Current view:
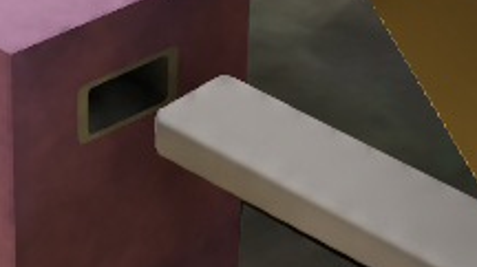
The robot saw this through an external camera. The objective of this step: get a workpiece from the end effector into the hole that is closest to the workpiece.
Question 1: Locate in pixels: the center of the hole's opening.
(128, 94)

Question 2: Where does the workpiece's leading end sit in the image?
(184, 110)

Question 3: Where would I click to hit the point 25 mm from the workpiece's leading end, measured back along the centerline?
(307, 175)

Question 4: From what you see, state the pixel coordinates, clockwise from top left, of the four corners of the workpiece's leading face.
(150, 112), (216, 68), (216, 108), (151, 152)

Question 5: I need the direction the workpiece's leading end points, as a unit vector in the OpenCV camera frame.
[-0.70, -0.41, 0.59]

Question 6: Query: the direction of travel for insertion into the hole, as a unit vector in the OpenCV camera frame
[-0.62, -0.41, 0.66]

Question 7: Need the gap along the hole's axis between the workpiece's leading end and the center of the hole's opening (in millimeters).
10.4

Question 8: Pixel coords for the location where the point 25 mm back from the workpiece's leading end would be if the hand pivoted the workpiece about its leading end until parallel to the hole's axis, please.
(297, 176)

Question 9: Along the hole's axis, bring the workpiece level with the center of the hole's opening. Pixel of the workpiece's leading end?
(139, 84)

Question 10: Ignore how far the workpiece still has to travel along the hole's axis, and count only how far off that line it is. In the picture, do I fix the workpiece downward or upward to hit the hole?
Fix it downward in the picture.

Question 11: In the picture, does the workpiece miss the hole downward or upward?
It misses upward in the picture.

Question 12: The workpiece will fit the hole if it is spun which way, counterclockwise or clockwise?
clockwise

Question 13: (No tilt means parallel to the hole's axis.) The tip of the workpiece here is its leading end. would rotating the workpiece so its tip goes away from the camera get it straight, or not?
yes

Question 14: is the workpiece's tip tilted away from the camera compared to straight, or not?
no

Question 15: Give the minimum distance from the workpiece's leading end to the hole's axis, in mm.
2.6
